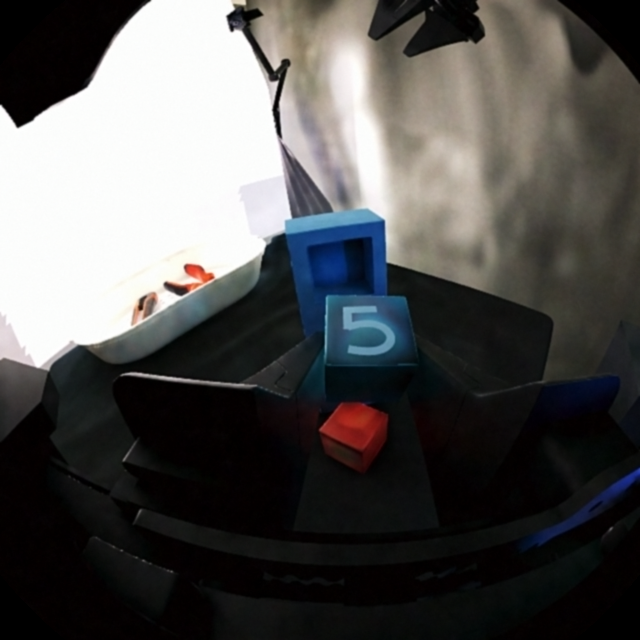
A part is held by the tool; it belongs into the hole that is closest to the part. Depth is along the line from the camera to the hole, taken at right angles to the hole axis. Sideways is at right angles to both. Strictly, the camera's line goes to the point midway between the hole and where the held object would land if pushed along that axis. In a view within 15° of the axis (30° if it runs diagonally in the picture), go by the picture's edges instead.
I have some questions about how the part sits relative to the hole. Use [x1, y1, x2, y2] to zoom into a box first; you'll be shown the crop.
[240, 210, 480, 450]
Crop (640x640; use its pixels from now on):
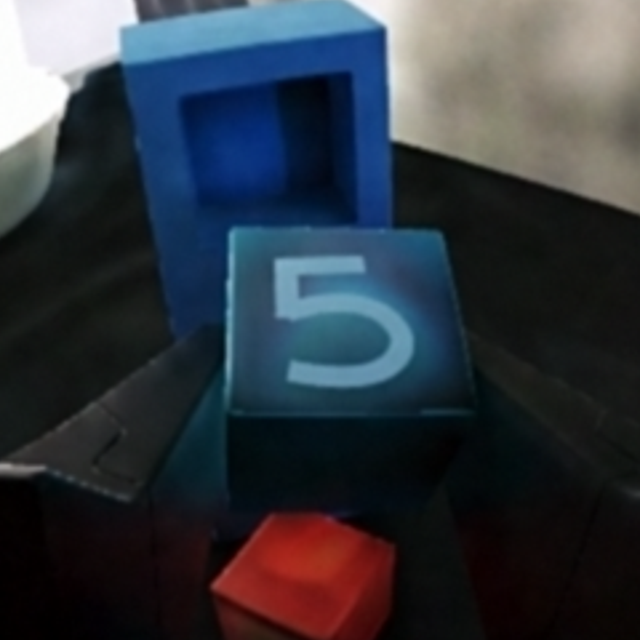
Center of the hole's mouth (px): x=273, y=162
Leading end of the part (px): x=328, y=294
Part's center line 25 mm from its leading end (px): x=338, y=438
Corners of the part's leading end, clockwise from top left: x=230, y=224, x=442, y=228, x=405, y=350, x=230, y=349
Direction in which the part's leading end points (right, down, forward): [0.03, -0.77, 0.63]
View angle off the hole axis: 26°
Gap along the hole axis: 35.5 mm
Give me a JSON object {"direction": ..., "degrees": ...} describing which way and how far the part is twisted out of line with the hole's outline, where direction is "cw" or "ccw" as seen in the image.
{"direction": "cw", "degrees": 5}
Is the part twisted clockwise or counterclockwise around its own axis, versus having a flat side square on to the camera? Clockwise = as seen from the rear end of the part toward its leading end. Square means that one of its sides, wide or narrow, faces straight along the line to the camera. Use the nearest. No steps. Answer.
Clockwise
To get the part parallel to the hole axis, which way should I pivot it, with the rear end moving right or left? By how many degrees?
Right, 16°
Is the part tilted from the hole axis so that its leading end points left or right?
Right
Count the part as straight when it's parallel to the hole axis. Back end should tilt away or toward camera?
toward
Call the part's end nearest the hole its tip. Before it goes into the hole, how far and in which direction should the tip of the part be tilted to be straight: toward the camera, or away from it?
12° away from the camera
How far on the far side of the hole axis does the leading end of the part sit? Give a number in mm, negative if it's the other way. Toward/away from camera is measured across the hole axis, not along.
6.6
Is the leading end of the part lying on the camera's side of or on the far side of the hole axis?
Far side
